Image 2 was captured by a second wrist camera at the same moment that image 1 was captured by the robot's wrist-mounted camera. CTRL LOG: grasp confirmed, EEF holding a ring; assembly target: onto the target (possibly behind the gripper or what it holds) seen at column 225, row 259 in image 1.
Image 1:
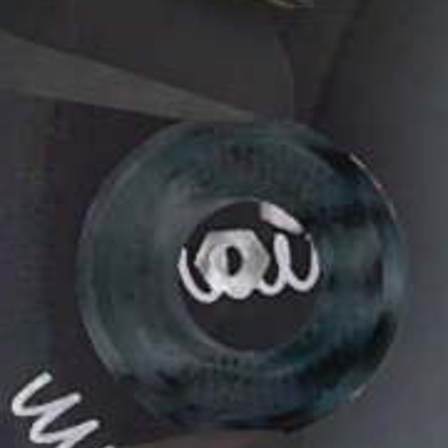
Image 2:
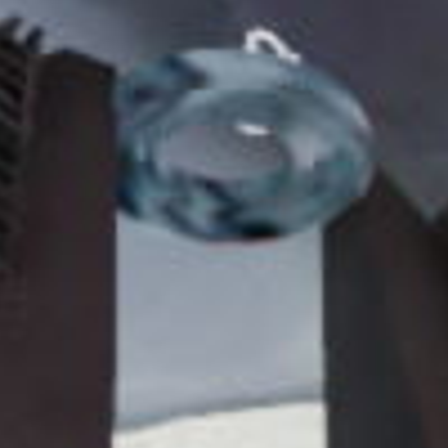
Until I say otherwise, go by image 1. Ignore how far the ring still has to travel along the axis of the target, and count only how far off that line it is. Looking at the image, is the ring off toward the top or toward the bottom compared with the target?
It's off toward the bottom of the image.
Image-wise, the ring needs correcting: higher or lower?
Higher
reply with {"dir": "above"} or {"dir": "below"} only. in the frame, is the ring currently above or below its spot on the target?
{"dir": "below"}
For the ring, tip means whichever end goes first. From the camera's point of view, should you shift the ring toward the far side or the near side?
The far side
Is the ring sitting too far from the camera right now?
No
